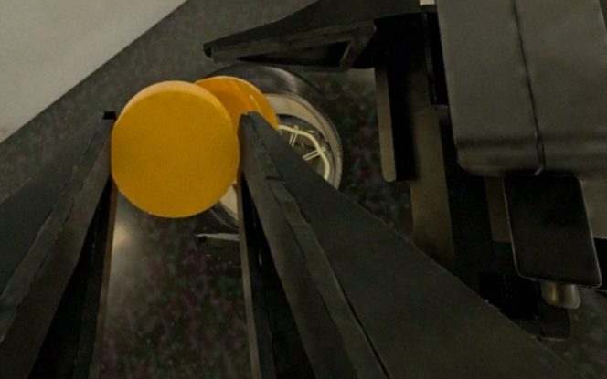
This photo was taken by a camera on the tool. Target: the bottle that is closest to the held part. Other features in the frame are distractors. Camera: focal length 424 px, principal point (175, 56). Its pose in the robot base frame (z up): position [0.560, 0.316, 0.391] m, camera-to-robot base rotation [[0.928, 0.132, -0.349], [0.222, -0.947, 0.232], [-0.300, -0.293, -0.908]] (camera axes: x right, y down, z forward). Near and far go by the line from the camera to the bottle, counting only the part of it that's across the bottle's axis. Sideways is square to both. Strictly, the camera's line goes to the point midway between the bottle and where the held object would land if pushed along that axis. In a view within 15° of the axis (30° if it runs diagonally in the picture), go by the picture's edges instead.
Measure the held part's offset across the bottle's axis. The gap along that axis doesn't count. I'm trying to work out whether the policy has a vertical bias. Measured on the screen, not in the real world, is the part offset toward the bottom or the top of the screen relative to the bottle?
Bottom

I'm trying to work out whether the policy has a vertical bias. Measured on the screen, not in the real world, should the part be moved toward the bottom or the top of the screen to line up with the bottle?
Top

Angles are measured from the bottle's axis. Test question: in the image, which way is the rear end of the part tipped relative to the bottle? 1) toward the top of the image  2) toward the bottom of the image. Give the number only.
2

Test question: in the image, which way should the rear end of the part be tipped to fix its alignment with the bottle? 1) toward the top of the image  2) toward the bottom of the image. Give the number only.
1

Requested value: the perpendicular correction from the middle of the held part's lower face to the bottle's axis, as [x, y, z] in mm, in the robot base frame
[5.2, 7.4, 0.0]

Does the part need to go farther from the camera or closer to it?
Closer to the camera, by 3.1 mm.

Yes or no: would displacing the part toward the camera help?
Yes

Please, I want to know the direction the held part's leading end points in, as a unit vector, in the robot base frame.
[-0.34, 0.30, -0.89]

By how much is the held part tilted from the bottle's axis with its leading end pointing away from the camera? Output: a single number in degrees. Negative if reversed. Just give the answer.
25

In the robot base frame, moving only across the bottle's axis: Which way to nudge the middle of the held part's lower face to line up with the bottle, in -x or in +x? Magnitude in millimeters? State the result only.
5.2 mm +x

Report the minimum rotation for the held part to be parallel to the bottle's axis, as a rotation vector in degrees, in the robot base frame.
[-18, -20, 0]
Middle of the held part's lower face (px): (174, 139)
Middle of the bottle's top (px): (212, 121)
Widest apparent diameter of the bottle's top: 93 px
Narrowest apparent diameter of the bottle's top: 88 px
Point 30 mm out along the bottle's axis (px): (180, 99)
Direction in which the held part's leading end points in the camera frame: [0.01, -0.07, 1.00]
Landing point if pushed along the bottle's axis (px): (188, 145)
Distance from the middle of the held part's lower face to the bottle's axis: 9.1 mm
